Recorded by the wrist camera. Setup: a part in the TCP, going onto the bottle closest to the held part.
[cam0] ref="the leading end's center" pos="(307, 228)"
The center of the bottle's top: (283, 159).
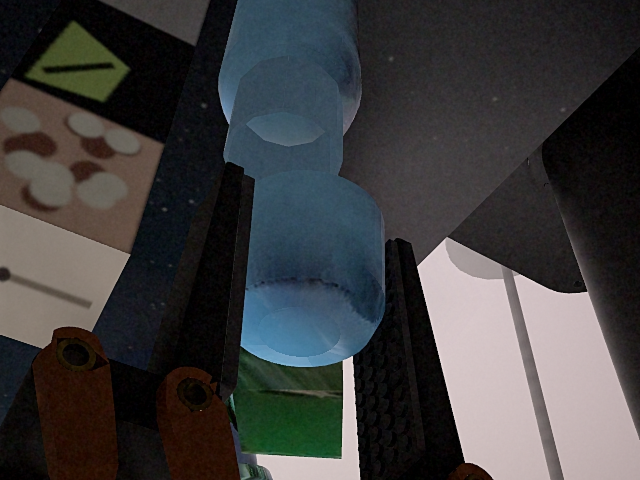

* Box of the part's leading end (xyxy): [230, 170, 384, 279]
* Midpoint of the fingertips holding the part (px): (303, 235)
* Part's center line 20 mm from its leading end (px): (302, 289)
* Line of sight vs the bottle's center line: 35°
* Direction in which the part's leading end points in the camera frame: [0.04, -0.72, 0.69]

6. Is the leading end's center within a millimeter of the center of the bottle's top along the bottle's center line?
No
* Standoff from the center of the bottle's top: 2.65 cm
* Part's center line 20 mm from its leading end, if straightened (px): (304, 284)
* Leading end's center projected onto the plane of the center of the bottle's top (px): (310, 167)

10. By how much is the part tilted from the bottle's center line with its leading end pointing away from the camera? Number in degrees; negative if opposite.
-5

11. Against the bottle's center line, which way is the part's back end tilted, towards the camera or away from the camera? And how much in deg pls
5° away

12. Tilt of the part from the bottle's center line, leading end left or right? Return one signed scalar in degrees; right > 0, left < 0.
1

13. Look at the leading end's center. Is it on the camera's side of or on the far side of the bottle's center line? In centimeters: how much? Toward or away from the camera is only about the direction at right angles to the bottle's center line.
0.19 cm to the far side

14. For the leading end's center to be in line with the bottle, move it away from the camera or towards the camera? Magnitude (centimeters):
0.19 cm towards
